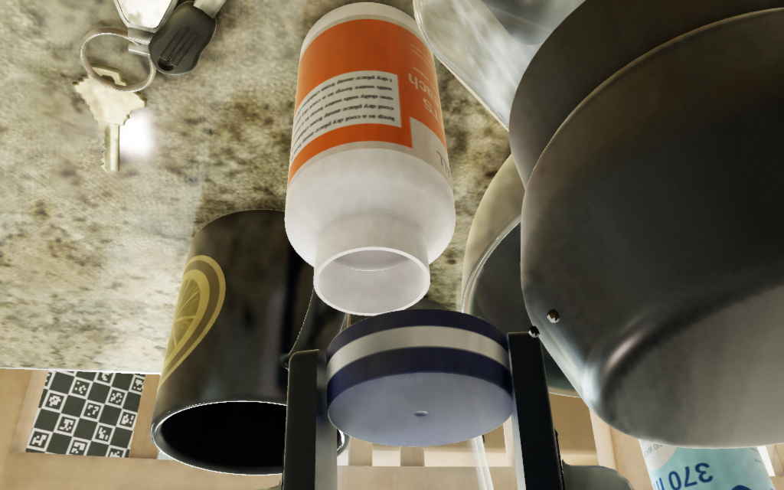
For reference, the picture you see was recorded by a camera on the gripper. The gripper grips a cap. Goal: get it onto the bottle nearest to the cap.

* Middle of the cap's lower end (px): (417, 355)
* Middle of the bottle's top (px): (372, 283)
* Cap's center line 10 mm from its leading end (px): (420, 398)
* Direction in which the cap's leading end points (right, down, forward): [-0.03, -0.79, 0.61]
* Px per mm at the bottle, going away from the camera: 2.2
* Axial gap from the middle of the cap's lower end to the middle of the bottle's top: 31.0 mm
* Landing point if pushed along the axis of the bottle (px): (409, 246)
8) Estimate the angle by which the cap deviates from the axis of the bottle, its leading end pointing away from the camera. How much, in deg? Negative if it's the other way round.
-2
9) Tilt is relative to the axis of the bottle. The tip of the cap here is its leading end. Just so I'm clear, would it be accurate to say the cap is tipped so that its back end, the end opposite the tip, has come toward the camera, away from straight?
No
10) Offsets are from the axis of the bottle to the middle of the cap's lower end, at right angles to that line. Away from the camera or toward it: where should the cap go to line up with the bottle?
Away from it
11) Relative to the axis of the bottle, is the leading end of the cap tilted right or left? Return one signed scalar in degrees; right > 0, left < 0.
+1
